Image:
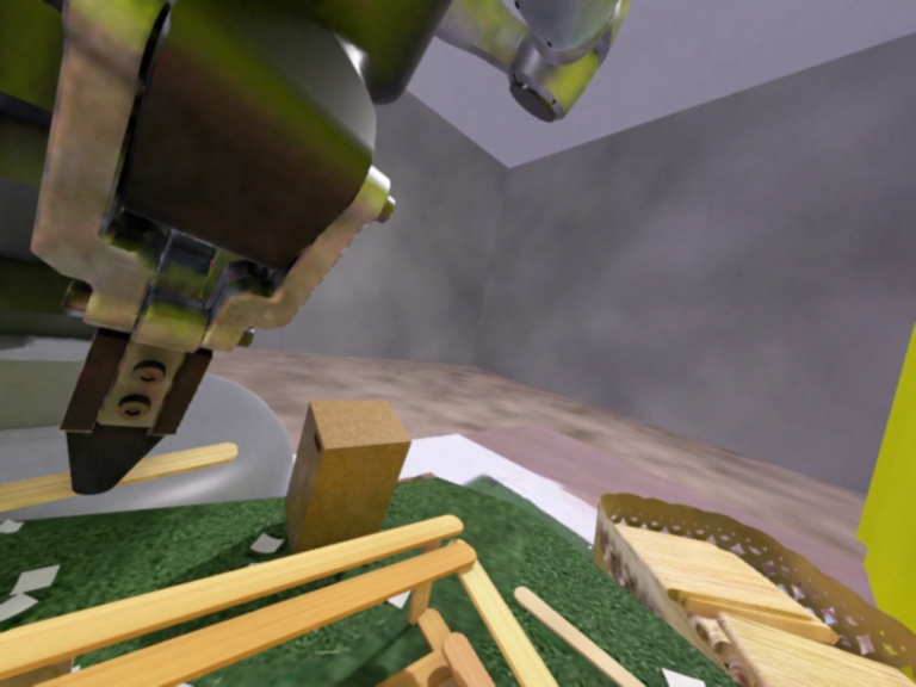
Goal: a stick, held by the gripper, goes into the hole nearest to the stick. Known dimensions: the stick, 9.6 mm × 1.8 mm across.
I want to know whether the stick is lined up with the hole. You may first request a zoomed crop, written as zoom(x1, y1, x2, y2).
zoom(70, 280, 360, 570)
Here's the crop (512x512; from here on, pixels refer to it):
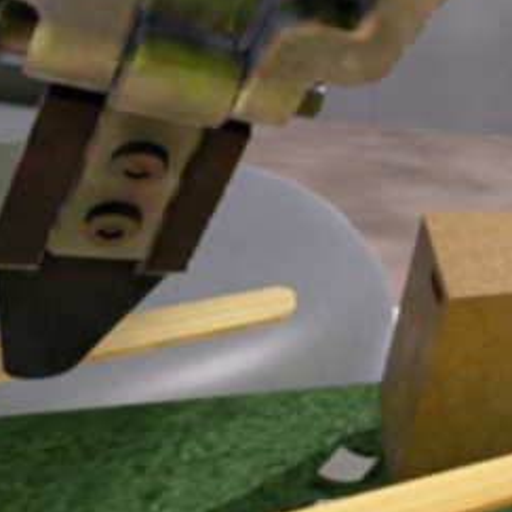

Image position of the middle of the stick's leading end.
(295, 301)

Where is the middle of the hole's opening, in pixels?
(435, 285)

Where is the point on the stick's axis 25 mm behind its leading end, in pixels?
(125, 334)

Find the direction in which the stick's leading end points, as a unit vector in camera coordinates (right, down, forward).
[0.84, -0.05, 0.54]

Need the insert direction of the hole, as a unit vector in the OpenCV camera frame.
[0.78, 0.12, 0.62]

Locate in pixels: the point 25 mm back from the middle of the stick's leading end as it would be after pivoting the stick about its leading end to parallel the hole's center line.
(122, 315)

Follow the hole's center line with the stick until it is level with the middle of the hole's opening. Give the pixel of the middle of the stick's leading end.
(433, 289)

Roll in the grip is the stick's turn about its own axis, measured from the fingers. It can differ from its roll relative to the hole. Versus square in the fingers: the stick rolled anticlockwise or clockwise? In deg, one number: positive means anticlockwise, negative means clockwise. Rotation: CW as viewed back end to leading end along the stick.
+9.0

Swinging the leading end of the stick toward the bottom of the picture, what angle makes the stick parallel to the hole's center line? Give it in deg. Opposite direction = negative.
+7.9

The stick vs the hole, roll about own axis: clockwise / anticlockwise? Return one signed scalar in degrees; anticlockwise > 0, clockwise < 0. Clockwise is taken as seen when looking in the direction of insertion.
+2.1

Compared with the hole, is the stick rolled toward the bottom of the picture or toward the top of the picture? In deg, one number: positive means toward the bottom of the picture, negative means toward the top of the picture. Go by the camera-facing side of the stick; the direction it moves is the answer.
-2.1
